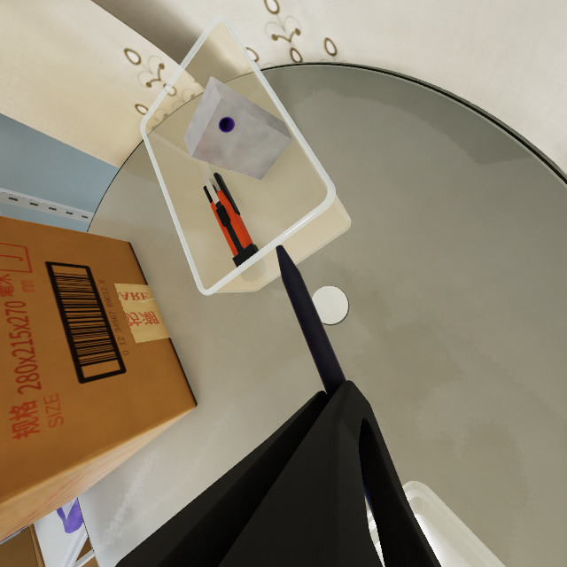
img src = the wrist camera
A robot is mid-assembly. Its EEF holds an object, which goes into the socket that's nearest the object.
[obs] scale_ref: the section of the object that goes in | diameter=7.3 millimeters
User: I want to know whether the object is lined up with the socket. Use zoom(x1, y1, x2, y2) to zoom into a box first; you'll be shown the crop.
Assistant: zoom(90, 60, 390, 360)
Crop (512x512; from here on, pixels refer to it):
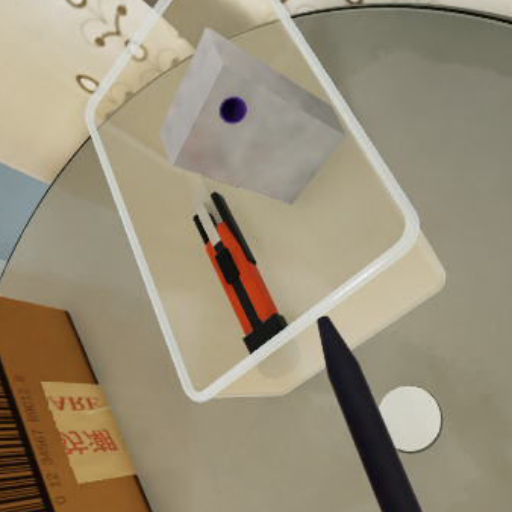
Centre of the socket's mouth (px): x=233, y=110
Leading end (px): x=321, y=316
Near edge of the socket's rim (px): x=228, y=99
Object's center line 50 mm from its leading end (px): x=386, y=472
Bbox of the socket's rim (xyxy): [221, 98, 244, 121]
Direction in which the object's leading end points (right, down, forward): [-0.35, -0.88, 0.34]
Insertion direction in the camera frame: [-0.37, -0.89, 0.26]

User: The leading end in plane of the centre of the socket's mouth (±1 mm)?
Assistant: No
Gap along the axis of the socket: 90.3 mm
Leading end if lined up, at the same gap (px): x=322, y=319
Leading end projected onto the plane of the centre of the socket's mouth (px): x=231, y=105

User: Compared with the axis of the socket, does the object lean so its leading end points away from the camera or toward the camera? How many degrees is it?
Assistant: Away, 5°

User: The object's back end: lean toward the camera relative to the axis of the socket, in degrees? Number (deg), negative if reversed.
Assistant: +5

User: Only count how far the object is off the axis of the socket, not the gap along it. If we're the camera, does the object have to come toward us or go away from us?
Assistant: away from us

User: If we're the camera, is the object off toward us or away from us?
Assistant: toward us

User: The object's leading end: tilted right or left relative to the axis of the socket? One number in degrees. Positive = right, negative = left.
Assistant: +1
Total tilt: 5°
